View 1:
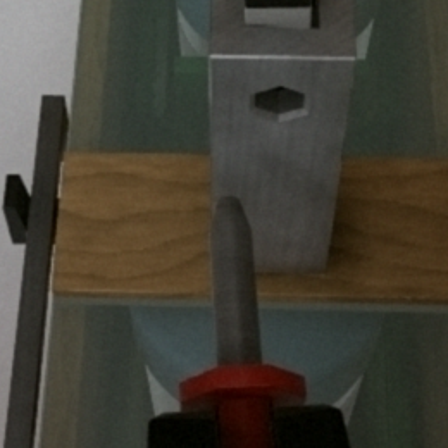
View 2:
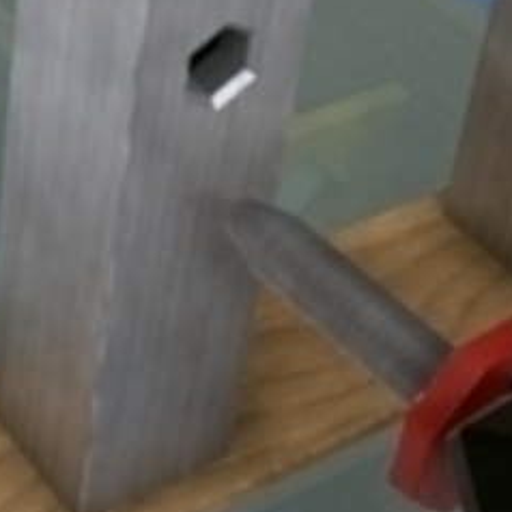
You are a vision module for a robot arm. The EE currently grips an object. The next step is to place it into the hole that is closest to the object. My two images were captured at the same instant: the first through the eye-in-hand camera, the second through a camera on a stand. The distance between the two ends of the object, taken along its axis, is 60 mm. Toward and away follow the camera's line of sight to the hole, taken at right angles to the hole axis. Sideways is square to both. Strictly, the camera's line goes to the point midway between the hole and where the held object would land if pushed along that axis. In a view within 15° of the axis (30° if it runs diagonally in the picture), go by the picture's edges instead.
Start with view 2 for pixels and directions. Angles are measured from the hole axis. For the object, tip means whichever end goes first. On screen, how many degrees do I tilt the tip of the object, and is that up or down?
3°, up
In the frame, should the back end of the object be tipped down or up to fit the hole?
down
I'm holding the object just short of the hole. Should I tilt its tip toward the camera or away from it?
Away from the camera.
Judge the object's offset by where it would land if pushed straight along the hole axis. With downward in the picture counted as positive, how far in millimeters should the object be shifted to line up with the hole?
-9 mm
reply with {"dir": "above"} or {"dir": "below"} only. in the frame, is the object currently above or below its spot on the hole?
{"dir": "below"}
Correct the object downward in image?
No
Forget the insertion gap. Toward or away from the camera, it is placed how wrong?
Too much toward the camera
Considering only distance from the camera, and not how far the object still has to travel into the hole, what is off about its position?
It is too close to the camera
